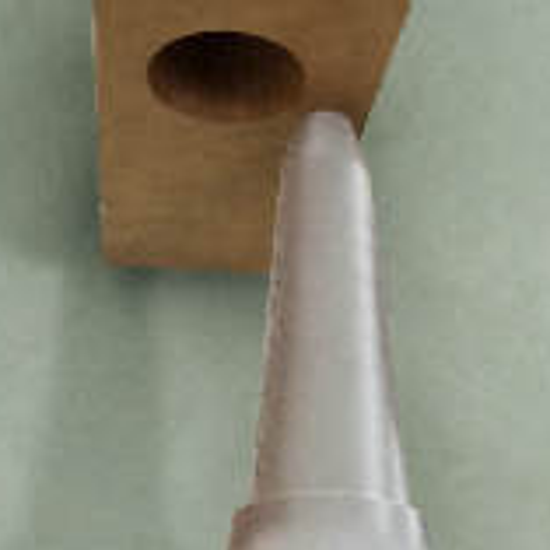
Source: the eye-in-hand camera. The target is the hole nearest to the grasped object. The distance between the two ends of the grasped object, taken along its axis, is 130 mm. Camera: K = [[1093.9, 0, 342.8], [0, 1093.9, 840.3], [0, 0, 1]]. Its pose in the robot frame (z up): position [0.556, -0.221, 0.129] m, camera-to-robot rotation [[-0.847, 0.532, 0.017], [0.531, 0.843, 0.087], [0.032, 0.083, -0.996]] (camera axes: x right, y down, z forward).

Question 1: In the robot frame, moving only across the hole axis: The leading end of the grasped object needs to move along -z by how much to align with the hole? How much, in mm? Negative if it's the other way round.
-4.6
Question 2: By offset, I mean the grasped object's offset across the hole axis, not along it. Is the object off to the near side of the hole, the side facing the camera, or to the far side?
far
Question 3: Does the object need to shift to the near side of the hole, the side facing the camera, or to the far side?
near
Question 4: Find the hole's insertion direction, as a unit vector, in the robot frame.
[-0.51, -0.86, 0.00]
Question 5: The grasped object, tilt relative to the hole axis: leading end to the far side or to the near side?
Far side
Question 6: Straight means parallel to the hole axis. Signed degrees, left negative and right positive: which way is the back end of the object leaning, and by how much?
-1.7°
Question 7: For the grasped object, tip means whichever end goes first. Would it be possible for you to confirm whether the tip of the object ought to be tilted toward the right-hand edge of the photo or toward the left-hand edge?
It ought to be tilted toward the left-hand edge.
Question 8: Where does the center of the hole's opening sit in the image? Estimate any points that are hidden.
[227, 80]
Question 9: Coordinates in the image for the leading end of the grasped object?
[324, 128]
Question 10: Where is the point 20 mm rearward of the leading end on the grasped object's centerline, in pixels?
[325, 351]
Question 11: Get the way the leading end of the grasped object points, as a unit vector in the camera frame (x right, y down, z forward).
[-0.01, -1.00, 0.02]
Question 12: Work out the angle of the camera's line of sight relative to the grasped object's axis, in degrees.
55.5
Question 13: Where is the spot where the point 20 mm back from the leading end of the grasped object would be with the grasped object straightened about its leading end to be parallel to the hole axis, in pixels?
[331, 361]
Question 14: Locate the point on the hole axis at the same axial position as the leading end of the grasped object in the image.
[227, 99]
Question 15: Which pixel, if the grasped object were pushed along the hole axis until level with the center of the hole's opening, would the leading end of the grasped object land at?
[323, 111]
